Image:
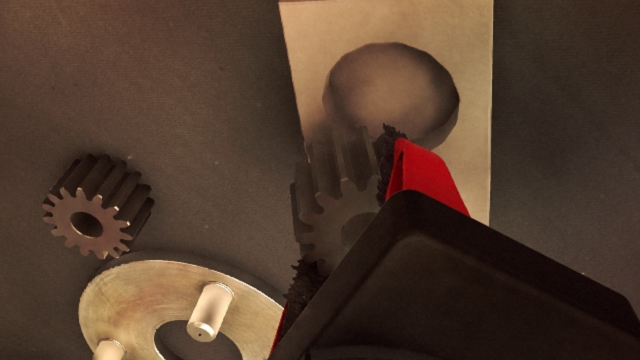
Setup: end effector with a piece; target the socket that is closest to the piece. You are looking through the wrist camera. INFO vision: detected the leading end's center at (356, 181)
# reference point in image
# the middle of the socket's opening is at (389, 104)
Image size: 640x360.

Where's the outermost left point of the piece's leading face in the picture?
(290, 175)
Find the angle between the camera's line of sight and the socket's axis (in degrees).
32.9°
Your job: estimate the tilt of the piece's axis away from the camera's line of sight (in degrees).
37.6°
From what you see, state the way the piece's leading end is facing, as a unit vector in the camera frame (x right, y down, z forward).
[-0.09, -0.59, 0.80]
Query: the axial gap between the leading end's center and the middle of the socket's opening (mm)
17.8 mm
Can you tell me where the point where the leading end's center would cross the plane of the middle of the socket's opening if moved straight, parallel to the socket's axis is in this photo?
(364, 149)
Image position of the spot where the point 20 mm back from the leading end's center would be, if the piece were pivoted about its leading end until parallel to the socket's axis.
(344, 223)
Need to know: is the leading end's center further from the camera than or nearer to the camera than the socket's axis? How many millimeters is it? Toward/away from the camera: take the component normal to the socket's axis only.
further, 19.8 mm
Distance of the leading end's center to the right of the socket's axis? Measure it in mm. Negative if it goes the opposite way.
-4.1
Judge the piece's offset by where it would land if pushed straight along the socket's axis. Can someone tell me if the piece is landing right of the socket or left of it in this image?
It's landing left of it.
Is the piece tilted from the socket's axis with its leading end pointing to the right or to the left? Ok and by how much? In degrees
left, 16.6°
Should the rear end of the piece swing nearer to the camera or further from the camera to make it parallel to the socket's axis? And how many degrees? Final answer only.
further, 5.4°
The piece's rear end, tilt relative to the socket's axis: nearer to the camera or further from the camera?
nearer
